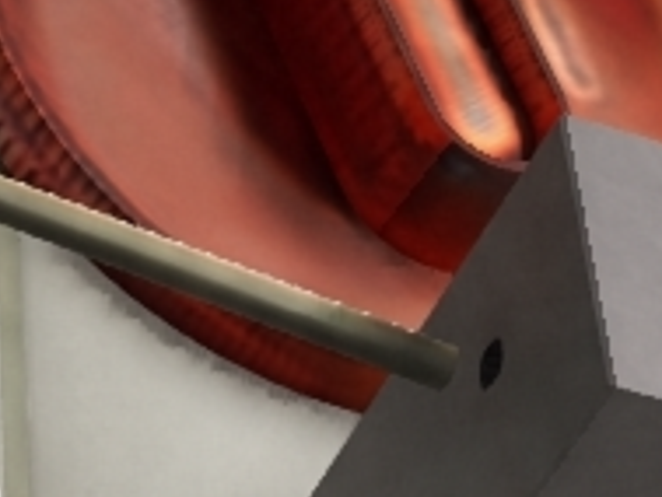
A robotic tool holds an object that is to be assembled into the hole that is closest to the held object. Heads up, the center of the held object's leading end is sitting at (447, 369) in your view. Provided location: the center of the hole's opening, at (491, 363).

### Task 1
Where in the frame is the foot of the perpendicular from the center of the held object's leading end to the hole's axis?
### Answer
(459, 355)

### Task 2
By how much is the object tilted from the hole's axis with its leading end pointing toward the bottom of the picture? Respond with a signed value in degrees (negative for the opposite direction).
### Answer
+5.5

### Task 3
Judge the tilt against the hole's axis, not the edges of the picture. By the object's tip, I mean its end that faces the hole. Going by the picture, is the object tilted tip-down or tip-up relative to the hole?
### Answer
tip-down

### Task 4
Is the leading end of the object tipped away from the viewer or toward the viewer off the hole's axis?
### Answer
Toward

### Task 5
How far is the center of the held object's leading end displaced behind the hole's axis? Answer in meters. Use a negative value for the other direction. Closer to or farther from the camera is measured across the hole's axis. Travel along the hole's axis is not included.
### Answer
+0.0021

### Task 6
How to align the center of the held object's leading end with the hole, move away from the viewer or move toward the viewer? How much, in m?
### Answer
0.0021 m toward
